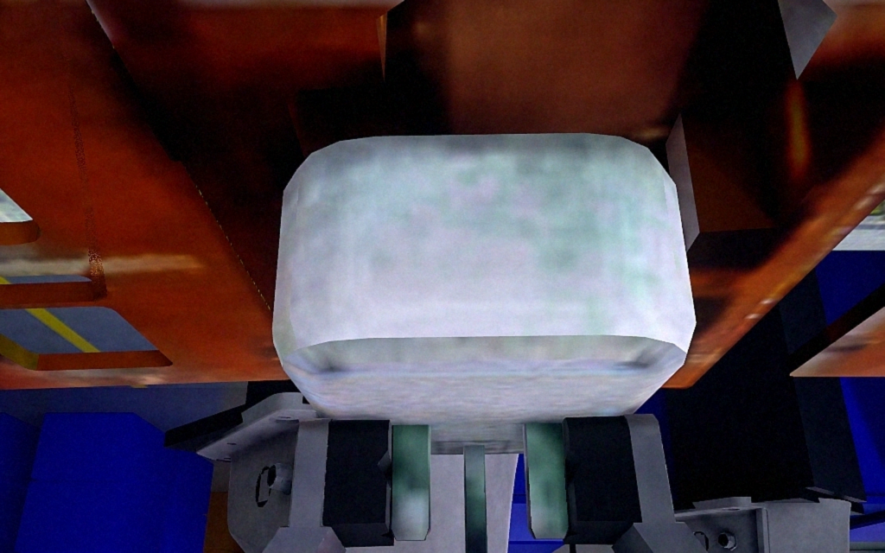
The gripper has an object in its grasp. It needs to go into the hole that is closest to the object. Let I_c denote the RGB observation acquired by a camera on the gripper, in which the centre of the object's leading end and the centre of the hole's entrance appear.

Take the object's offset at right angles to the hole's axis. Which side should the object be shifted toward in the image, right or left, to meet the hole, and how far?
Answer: Right, 17.4 mm
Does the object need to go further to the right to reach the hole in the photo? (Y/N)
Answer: Y
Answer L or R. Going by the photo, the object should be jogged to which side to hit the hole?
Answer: R
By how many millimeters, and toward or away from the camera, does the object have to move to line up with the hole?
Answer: 4.0 mm toward the camera.
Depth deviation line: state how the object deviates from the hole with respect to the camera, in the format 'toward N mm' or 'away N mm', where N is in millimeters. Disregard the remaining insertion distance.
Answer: away 4.0 mm
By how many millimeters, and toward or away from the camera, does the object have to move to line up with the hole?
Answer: 4.0 mm toward the camera.
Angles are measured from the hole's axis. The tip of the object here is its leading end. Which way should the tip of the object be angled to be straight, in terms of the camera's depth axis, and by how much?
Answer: Away from the camera, 2°
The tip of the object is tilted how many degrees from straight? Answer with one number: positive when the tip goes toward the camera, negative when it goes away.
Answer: +2°
